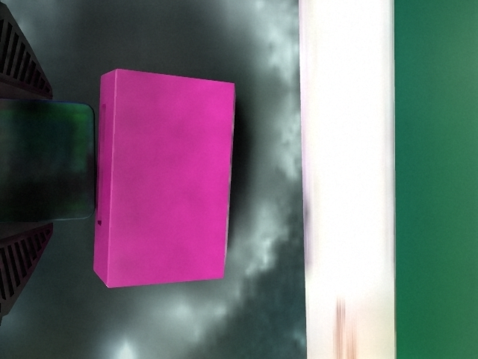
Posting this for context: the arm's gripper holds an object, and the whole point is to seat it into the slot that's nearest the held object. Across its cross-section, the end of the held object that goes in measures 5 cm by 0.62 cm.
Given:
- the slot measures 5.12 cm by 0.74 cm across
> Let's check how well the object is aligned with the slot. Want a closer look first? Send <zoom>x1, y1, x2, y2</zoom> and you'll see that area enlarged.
<zoom>0, 50, 200, 250</zoom>
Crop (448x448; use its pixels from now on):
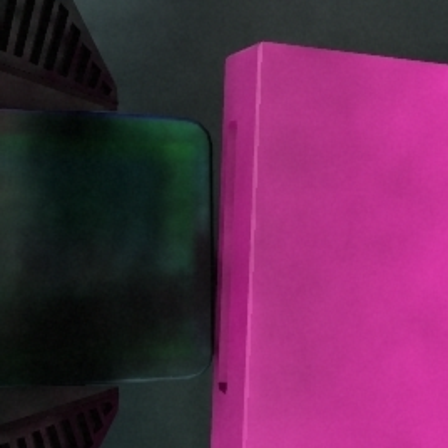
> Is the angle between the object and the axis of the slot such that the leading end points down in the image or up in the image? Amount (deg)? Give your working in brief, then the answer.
Leading end at (210, 249)
30 mm back along its center line: (43, 248)
If it were straight, that would be at (42, 243)
The difference has a component of 5.2 px down in the image
At about 5.5 px/mm, that's 5.2 / 5.5 = 0.9 mm
Its back end leans asin(0.9 / 30) = 2° that way, so its leading end points up in the image
=> Up, 2°
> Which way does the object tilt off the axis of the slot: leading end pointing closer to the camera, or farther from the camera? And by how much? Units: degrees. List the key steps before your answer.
If it were straight, the object would be seen about 78° from end-on
It's seen about 77° from end-on
Its back end leans 78 - 77 = 1° closer to the camera, so its leading end points farther from the camera
=> Farther, 1°
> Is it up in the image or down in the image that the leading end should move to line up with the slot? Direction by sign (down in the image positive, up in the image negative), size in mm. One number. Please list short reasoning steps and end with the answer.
Leading end at (210, 249), slot at (227, 257)
Gap along the axis ≈ 1.3 mm
Pushed straight in, it lands at (217, 249)
Its miss has a component of 7.7 px up in the image
Scale that way ≈ 5.21 px/mm
Offset = 7.7 / 5.21 = 1.5 mm
=> 1.5
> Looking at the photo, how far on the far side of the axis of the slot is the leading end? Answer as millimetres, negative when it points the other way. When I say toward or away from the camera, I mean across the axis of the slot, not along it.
8.8
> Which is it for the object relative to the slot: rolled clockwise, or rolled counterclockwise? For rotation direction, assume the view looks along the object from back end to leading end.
Counterclockwise
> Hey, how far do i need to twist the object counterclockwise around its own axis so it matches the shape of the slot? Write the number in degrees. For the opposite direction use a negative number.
-3
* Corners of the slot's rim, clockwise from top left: (228, 121), (237, 119), (226, 395), (217, 388)
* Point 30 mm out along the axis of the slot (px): (54, 252)
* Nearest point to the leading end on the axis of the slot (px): (220, 257)
